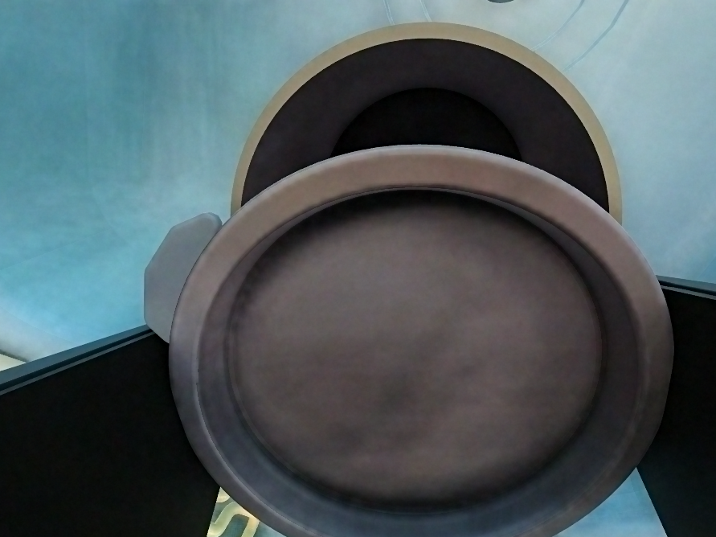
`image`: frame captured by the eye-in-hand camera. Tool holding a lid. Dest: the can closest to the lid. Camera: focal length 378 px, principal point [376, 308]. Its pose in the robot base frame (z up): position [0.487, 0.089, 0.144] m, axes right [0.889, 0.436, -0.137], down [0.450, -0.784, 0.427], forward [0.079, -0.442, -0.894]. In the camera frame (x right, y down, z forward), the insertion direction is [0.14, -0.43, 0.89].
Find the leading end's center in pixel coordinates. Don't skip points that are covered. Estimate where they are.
[409, 376]
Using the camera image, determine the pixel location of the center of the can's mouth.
[412, 255]
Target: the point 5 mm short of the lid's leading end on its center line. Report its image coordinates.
[410, 396]
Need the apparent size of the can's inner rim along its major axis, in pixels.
368 px
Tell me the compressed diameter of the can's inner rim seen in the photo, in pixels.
356 px
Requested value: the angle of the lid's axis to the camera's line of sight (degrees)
33°
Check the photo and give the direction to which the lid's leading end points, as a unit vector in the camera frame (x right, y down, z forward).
[0.05, -0.39, 0.92]
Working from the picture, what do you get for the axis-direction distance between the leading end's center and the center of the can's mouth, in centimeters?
1.1 cm
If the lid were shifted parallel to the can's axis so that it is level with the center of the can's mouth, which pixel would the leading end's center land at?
[412, 340]
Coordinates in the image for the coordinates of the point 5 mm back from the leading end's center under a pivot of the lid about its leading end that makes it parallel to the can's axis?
[407, 397]
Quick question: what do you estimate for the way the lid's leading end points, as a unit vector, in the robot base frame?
[-0.06, -0.08, -1.00]
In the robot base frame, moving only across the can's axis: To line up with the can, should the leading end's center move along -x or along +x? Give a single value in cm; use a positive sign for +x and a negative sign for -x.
-0.8
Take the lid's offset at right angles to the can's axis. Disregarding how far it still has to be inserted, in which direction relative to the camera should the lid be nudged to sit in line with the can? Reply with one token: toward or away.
toward
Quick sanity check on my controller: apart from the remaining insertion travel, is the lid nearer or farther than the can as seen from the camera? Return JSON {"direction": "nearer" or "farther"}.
{"direction": "farther"}
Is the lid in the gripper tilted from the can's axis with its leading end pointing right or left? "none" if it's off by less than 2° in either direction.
Left
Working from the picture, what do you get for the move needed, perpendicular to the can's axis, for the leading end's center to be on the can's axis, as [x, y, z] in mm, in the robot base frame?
[-7.8, 14.1, 0.0]
